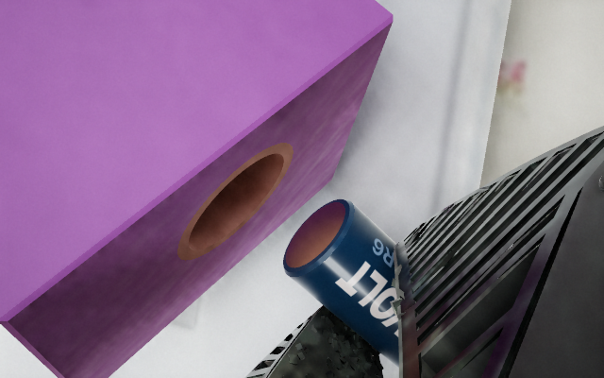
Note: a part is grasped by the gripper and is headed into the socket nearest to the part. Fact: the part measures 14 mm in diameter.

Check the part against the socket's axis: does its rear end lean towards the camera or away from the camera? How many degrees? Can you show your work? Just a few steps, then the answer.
If it were straight, the part would be seen about 80° from end-on
It's seen about 113° from end-on
Its rear end leans 113 - 80 = 33° away from the camera, so its leading end points towards the camera
Answer: Away, 33 degrees
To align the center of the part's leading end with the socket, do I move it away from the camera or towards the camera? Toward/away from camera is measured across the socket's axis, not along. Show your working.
Leading end at (314, 233), socket at (237, 202)
Gap along the axis ≈ 10.6 mm
Pushed straight in, it lands at (263, 185)
Its miss has a component of 5.7 px away from the camera
Scale that way ≈ 1.93 px/mm
Offset = 5.7 / 1.93 = 3.0 mm
Answer: Towards
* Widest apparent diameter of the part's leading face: 98 px
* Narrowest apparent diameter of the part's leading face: 39 px
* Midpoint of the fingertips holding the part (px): (402, 303)
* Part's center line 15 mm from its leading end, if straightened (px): (392, 307)
